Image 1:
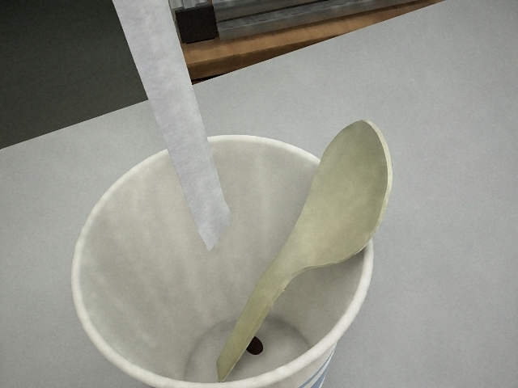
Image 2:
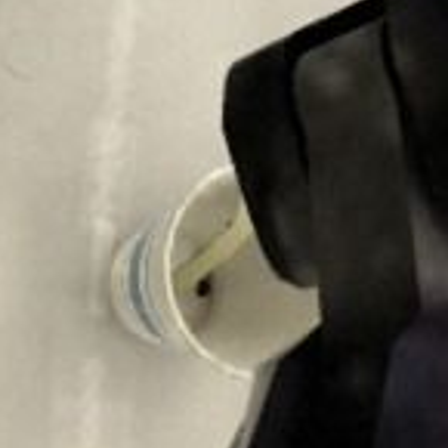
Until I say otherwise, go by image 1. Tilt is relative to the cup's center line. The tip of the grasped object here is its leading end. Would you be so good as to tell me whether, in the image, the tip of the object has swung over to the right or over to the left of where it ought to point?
It has swung 3° over to the right.
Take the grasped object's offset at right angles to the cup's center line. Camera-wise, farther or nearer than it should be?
Farther
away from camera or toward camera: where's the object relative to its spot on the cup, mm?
away from camera, 1.2 mm
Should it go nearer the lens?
Yes
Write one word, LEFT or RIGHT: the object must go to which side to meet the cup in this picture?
LEFT
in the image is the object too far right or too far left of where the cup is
too far right
